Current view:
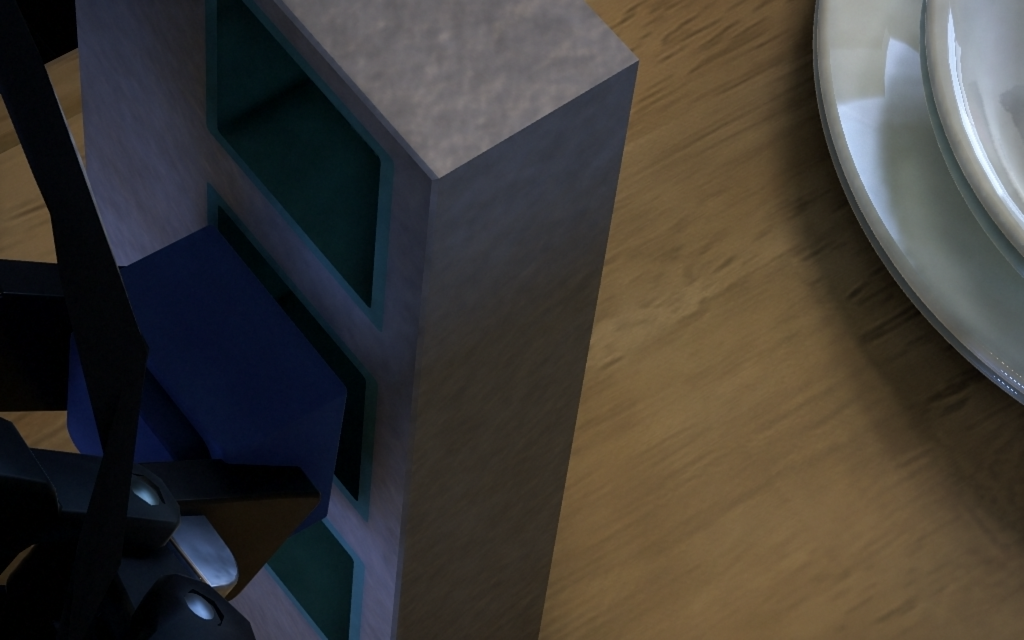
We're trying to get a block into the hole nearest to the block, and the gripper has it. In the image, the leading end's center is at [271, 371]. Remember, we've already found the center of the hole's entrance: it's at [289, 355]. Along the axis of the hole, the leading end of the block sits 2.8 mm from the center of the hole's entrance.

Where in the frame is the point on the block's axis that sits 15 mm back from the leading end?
[177, 421]
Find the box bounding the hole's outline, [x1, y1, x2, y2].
[217, 203, 366, 503]
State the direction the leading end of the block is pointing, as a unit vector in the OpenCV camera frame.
[0.79, -0.43, 0.43]
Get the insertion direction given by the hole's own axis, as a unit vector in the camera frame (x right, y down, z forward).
[0.79, -0.49, 0.37]
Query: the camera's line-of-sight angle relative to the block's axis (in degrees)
68
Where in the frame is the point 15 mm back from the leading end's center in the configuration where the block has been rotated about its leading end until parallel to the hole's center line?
[178, 427]
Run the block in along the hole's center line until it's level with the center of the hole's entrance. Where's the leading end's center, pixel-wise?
[288, 361]
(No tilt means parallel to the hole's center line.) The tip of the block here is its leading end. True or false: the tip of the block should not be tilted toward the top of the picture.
False
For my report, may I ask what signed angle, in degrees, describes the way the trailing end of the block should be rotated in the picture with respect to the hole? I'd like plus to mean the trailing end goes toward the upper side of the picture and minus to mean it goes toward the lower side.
-3°
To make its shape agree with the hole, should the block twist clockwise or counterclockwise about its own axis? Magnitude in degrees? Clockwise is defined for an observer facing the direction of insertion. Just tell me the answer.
1° clockwise
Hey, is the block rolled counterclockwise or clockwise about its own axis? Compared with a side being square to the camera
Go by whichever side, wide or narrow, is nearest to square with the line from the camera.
Counterclockwise
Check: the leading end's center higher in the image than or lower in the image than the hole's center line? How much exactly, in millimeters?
0.6 mm lower
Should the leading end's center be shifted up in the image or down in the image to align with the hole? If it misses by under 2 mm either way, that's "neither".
neither
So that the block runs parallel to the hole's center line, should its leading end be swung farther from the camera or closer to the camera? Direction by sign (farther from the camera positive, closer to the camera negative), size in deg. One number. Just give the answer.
-4
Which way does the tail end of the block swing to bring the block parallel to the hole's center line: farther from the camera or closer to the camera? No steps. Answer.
Farther
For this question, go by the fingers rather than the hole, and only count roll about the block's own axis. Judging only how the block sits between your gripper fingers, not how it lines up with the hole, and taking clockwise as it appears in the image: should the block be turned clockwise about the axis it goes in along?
Yes
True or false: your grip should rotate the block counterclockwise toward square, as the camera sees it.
False
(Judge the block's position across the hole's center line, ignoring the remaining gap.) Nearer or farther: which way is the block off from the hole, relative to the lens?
Farther
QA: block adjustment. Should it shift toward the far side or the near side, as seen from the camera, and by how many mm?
Near side, 1.5 mm
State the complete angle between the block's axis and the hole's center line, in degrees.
5
